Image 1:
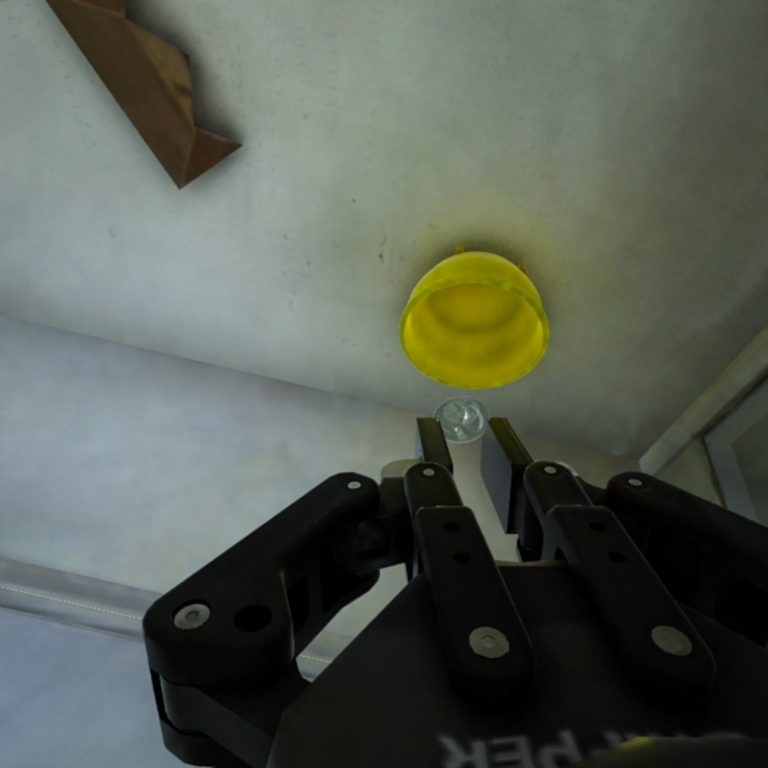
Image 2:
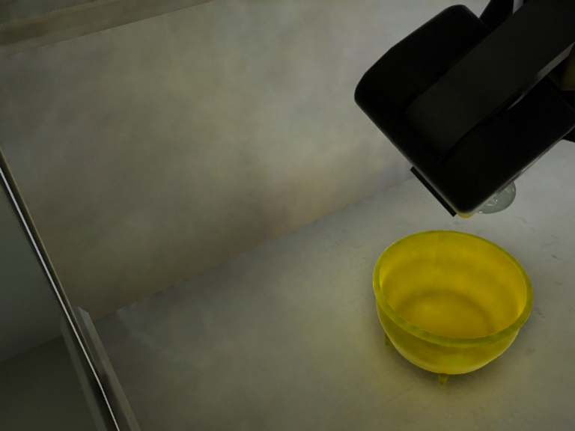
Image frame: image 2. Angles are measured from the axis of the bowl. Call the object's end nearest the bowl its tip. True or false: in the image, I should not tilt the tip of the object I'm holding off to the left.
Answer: False
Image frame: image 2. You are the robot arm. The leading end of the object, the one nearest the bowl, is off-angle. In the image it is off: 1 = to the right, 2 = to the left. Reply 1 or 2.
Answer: 1
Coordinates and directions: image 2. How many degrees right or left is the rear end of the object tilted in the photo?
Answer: 3° left.
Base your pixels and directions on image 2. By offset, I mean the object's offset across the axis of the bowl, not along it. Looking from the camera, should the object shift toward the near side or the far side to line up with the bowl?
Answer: Far side
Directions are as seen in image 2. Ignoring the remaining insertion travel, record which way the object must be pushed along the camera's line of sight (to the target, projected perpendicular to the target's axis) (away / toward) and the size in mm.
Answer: Away, 1 mm
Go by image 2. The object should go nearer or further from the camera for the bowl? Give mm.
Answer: Further, 1 mm.
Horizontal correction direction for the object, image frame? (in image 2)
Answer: left
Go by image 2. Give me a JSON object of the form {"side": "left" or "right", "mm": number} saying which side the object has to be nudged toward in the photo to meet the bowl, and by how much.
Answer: {"side": "left", "mm": 6}
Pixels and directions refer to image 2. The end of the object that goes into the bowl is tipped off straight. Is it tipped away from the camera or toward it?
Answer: away
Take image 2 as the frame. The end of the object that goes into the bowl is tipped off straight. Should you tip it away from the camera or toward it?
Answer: toward
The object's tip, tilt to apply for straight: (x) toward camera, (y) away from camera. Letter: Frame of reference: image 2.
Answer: x
